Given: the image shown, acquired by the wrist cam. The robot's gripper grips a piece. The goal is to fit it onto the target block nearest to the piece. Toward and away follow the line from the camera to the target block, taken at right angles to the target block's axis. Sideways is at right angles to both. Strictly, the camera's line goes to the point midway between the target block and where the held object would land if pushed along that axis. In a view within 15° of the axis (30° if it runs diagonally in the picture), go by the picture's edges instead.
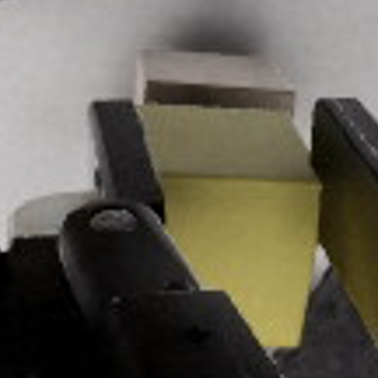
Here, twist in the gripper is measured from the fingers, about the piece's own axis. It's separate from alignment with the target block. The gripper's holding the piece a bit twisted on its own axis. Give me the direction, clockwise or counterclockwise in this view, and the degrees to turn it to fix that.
Counterclockwise, 5.8°
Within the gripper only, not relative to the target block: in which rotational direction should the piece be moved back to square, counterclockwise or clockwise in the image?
Counterclockwise
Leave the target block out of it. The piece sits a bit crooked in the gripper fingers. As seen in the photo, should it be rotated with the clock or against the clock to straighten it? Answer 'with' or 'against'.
against
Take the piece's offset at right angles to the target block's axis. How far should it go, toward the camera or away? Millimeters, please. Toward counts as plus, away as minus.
+3.0 mm
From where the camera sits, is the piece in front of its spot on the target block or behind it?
behind
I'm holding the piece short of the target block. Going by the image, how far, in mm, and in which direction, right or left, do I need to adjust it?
6.1 mm, right
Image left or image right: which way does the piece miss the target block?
Image left
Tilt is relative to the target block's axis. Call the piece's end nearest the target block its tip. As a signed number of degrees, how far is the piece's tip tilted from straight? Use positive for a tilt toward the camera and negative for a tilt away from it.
+8.1°
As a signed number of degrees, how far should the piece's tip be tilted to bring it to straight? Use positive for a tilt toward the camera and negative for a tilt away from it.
-8.1°
